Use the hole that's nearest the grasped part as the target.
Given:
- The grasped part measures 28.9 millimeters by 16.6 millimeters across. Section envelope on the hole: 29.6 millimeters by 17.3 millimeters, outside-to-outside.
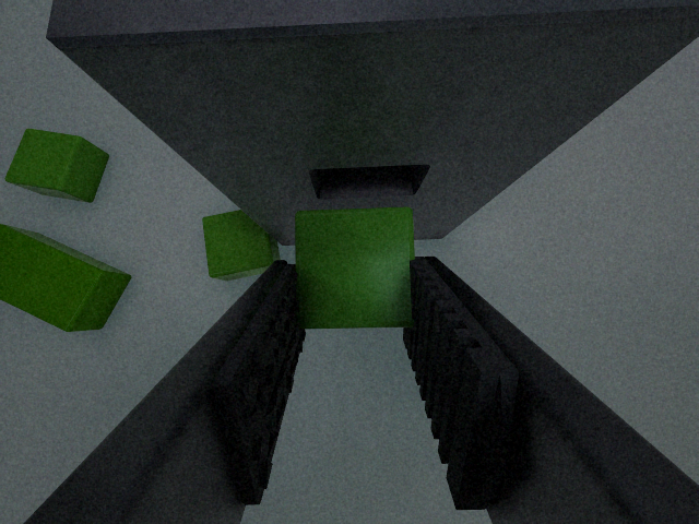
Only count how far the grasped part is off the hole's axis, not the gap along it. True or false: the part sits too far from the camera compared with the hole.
True
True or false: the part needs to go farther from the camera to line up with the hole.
False
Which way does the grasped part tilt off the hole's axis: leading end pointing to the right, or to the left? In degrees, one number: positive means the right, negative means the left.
+1.3
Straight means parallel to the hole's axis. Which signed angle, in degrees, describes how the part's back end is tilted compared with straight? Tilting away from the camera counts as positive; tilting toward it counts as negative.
+6.2°
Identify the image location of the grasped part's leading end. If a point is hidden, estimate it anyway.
(354, 215)
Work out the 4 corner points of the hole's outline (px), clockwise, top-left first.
(307, 169), (432, 164), (415, 195), (317, 199)
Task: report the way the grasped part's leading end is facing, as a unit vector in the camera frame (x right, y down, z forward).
[-0.02, -1.00, 0.07]
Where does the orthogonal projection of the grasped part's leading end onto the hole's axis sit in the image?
(369, 212)
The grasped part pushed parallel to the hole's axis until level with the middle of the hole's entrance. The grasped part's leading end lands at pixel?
(352, 187)
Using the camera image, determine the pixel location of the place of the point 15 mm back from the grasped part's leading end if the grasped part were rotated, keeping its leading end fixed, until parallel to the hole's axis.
(356, 270)
